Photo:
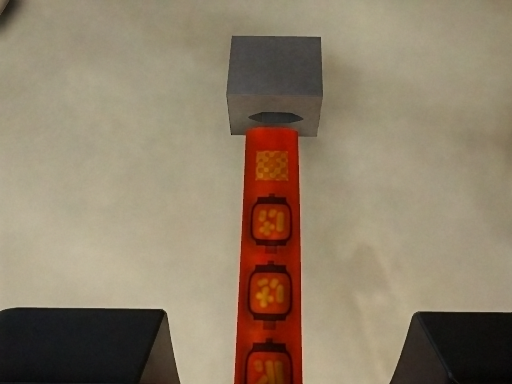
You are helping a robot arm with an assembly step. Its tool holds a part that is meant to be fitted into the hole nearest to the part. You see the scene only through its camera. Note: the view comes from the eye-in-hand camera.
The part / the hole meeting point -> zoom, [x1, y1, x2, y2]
[130, 60, 420, 350]
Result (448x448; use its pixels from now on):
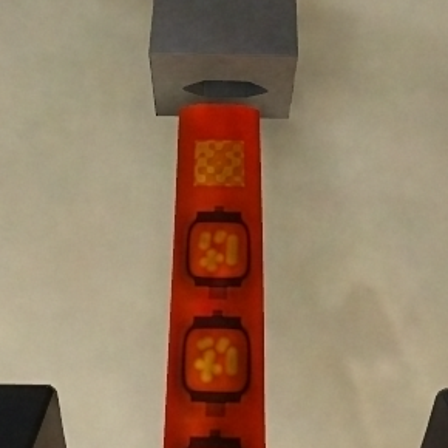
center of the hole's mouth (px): (225, 89)
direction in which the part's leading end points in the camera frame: [0.03, -0.89, 0.45]
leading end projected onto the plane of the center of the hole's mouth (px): (219, 88)
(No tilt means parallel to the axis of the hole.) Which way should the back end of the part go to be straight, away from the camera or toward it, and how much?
Toward the camera, 3 degrees.
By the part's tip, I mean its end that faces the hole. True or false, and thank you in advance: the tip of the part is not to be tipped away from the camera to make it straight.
False
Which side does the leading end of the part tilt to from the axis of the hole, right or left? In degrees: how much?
left, 1°
